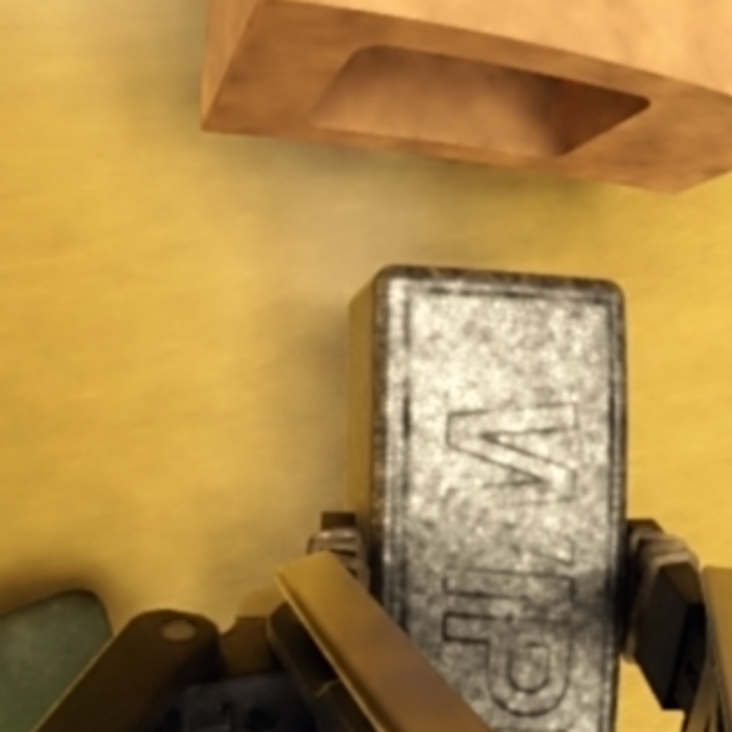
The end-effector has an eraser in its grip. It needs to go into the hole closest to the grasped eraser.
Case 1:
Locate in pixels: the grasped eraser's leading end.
(482, 282)
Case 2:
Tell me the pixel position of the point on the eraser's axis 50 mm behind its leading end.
(482, 536)
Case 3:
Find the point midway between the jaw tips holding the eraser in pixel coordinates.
(480, 555)
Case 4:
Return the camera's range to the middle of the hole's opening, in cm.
14.7 cm
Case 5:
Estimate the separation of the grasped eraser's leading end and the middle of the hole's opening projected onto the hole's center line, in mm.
24 mm
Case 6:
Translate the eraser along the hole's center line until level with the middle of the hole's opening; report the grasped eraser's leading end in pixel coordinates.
(478, 171)
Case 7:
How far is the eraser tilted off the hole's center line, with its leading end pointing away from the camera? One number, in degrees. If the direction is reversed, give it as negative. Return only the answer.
0
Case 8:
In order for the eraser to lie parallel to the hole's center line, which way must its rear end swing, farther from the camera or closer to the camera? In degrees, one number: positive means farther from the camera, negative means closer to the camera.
0
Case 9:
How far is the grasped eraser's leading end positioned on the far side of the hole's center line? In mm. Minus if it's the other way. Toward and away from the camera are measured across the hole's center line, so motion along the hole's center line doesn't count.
+33
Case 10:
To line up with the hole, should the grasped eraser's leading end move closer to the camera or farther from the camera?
Closer
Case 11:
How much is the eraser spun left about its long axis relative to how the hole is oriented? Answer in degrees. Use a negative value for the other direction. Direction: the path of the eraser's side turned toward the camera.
+8
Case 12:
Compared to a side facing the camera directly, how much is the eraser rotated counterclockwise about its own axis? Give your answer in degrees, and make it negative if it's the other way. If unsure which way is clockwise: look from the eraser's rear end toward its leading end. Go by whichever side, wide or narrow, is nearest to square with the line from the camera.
-19
